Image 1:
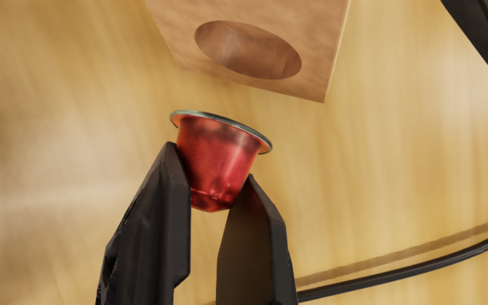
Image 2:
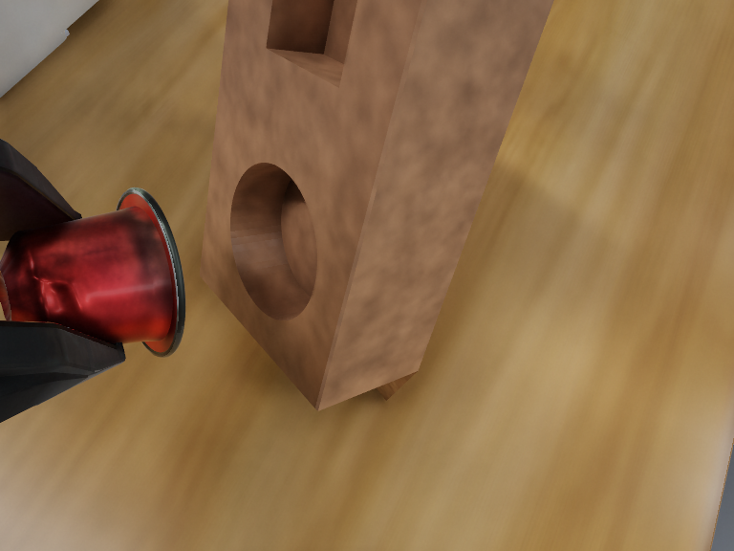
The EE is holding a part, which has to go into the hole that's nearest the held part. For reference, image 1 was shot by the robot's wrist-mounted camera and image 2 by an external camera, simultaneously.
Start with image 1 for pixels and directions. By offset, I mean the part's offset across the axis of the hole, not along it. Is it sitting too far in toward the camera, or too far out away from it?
Too far out away from it
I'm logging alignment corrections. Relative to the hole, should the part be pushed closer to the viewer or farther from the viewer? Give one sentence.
It should be pushed closer to the viewer.
